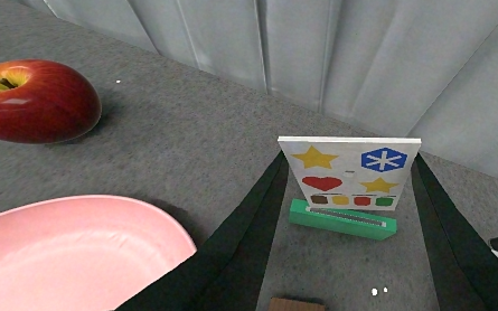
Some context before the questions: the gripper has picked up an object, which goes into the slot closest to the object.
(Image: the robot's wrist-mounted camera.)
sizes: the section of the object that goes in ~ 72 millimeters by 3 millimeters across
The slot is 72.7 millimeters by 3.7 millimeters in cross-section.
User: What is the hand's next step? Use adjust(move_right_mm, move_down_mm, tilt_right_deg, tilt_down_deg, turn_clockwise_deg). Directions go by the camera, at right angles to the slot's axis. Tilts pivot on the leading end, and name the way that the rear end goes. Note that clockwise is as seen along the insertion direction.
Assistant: adjust(2.7, -0.4, 15, 2, 5)
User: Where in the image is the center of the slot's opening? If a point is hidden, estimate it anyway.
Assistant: (346, 216)
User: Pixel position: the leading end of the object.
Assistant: (351, 207)
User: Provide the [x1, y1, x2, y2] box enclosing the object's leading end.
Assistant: [310, 204, 394, 210]
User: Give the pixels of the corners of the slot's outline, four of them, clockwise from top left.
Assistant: (310, 207), (382, 221), (382, 226), (309, 211)
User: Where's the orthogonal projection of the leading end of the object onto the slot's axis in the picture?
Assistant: (354, 207)
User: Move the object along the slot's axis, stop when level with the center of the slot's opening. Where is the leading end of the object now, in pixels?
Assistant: (344, 217)
